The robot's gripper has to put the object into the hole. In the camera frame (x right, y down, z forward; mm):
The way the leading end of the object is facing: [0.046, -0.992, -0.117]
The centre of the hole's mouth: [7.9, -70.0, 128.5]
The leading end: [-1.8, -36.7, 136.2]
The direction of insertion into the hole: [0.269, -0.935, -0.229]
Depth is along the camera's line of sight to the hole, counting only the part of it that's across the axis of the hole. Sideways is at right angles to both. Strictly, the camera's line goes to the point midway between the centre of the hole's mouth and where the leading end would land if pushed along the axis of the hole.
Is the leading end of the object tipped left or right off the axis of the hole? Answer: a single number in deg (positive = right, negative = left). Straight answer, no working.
-12.8
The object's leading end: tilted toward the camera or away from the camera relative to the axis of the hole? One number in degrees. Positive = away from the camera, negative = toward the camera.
7.4
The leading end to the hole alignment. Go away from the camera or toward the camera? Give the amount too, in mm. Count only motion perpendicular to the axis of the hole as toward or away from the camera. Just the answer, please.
0.5 mm away
